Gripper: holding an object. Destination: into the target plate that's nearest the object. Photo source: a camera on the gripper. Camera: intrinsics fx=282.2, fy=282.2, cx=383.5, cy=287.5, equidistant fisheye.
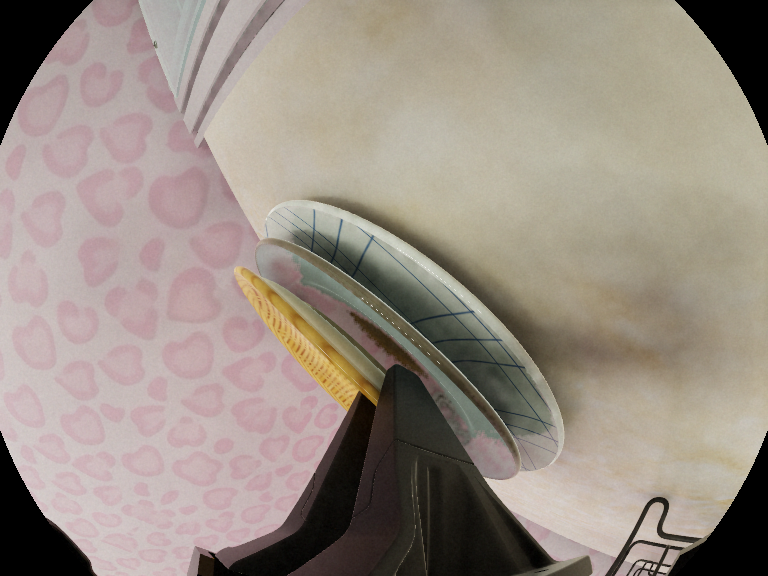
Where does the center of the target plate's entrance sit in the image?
(366, 382)
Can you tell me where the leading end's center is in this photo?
(355, 369)
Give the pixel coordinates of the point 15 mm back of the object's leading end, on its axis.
(338, 386)
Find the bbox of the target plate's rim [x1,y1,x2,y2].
[258, 249, 511, 477]
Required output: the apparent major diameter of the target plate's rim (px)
332 px
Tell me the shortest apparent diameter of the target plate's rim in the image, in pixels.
73 px
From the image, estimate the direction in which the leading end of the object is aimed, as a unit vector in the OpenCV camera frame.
[0.66, -0.62, 0.43]
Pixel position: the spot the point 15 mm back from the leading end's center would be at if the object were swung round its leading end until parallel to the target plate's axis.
(338, 386)
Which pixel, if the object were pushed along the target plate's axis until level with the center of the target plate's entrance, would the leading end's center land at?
(357, 366)
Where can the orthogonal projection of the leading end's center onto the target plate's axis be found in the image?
(364, 384)
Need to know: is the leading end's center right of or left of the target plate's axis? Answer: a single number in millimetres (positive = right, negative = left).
-11
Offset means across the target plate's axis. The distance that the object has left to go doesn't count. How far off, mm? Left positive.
11 mm
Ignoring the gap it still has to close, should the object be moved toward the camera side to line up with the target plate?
No
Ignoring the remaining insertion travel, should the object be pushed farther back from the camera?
Yes.
